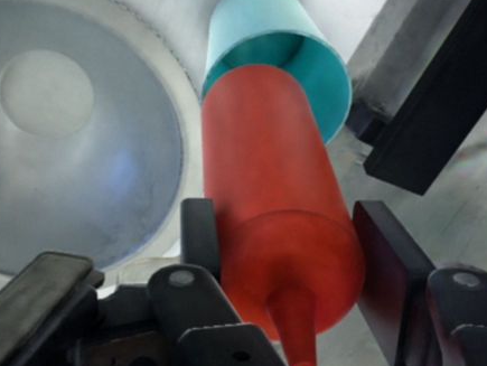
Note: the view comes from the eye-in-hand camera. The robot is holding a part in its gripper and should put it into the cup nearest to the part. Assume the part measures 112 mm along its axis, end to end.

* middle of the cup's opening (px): (276, 101)
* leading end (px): (254, 112)
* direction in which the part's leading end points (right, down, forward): [0.03, -0.52, 0.85]
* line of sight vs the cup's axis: 26.6°
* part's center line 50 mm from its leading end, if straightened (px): (270, 197)
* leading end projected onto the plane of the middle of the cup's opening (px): (252, 105)

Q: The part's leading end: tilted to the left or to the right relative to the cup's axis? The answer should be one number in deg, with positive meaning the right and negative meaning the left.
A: 0.0

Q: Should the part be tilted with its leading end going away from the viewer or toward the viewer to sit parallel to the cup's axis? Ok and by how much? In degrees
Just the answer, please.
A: toward, 0.9°

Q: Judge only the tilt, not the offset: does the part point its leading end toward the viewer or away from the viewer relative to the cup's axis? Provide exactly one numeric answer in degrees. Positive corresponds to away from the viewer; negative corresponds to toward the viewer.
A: +0.9
